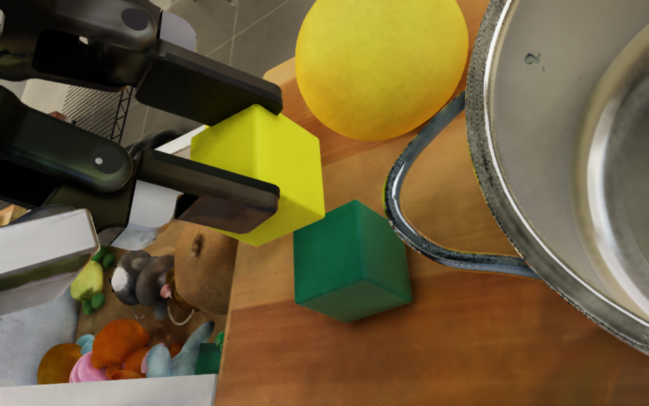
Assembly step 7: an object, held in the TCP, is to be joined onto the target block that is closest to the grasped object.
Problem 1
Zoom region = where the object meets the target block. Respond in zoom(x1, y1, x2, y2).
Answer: zoom(130, 120, 380, 370)
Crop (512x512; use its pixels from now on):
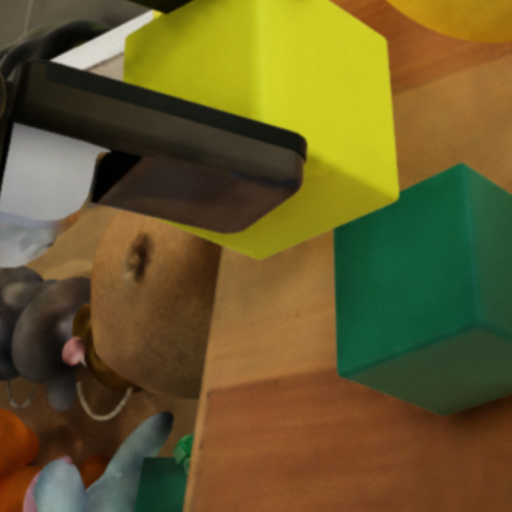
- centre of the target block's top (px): (398, 267)
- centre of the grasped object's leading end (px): (324, 150)
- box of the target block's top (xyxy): [329, 157, 479, 378]
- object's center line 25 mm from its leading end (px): (207, 89)
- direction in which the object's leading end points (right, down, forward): [0.62, 0.34, 0.71]
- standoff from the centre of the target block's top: 18.2 mm
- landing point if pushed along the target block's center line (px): (396, 192)

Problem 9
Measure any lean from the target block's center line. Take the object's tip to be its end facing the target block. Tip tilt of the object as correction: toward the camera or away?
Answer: As correction, the tip should be tilted 2.5° toward the camera.

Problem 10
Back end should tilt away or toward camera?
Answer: away

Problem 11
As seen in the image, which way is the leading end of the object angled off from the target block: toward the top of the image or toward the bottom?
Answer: top

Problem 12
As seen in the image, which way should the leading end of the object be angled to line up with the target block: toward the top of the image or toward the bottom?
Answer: bottom

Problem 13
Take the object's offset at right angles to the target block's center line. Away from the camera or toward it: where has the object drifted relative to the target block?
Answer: Away from it

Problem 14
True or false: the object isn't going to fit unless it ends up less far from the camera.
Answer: True

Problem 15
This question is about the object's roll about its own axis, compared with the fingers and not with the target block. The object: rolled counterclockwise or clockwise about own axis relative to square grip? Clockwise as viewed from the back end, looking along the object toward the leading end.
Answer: counterclockwise
